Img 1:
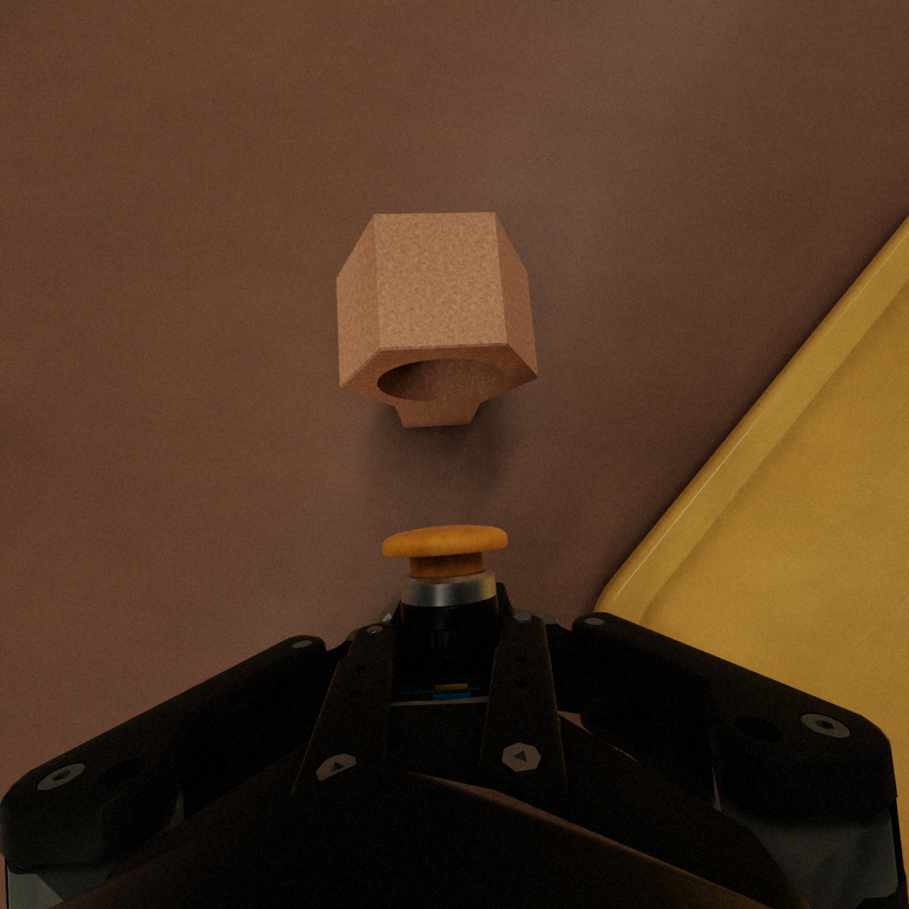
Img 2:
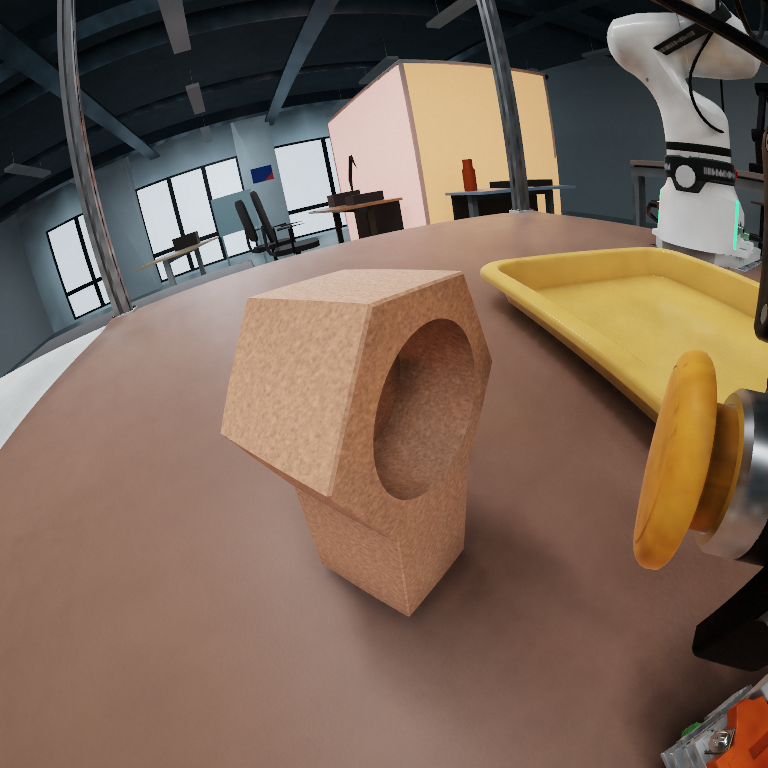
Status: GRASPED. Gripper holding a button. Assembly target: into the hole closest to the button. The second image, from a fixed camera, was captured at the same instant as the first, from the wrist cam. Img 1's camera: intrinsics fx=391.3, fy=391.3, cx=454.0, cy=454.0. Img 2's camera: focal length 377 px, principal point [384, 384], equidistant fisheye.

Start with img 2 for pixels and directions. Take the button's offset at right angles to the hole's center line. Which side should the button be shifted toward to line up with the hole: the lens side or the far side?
the far side

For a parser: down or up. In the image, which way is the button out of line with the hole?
up

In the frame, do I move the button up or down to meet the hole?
down

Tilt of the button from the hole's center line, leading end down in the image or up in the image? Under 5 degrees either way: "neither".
neither

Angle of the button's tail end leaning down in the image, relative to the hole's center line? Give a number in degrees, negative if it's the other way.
-1
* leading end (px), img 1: [444, 525]
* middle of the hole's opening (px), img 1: [441, 383]
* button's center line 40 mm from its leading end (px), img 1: [453, 659]
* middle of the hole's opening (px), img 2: [433, 412]
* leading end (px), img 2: [649, 454]
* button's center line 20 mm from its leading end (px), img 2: [744, 475]
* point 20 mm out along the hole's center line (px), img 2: [512, 433]
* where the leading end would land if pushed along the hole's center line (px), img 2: [427, 398]
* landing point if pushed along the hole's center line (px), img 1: [434, 378]

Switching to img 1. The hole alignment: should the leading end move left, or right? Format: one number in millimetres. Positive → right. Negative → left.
2.2
